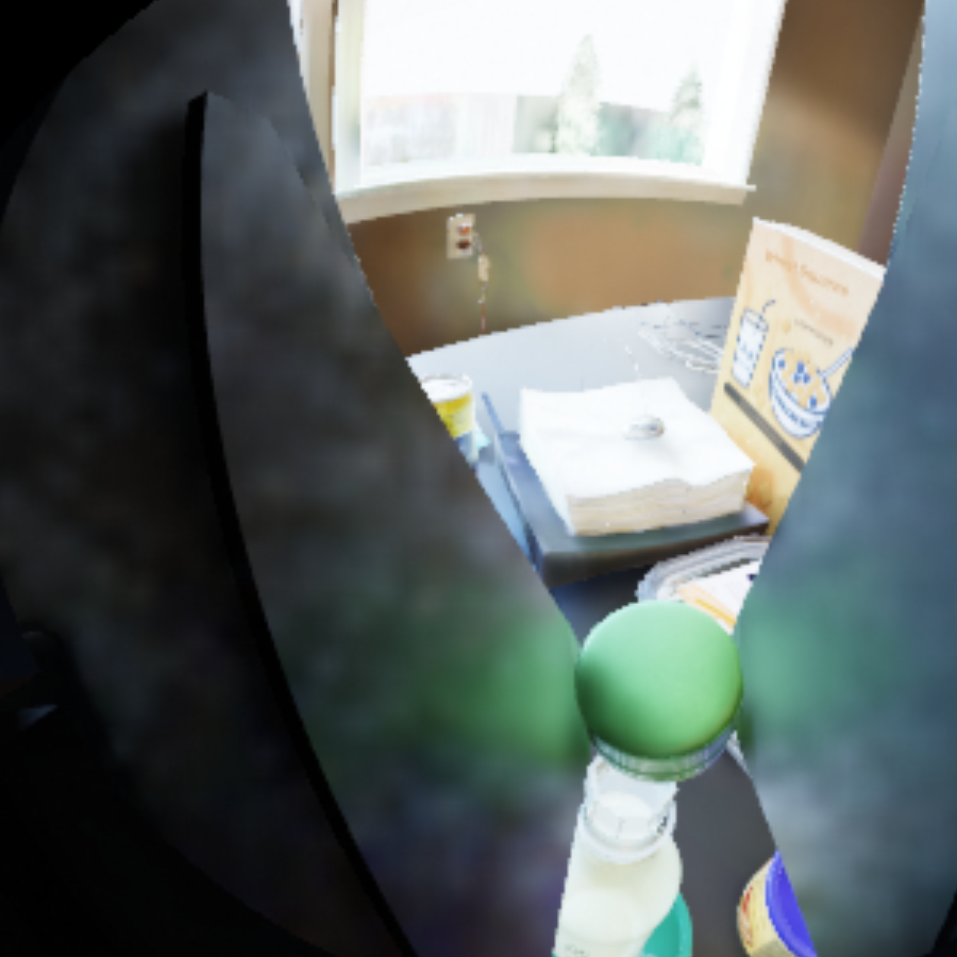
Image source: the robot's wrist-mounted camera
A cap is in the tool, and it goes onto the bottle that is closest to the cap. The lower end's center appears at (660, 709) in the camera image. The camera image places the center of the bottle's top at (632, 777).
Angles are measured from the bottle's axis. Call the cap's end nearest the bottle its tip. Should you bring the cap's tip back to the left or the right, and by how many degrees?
The left, 5°

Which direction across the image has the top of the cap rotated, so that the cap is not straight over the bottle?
Left

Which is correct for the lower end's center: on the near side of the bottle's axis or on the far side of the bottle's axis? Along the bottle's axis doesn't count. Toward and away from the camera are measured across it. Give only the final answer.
Near side

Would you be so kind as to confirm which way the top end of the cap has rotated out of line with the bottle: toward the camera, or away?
Toward

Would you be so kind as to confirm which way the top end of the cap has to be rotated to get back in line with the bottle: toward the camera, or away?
Away

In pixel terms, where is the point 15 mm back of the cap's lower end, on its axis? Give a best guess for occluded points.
(659, 677)

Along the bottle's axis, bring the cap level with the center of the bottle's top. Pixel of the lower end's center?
(634, 800)
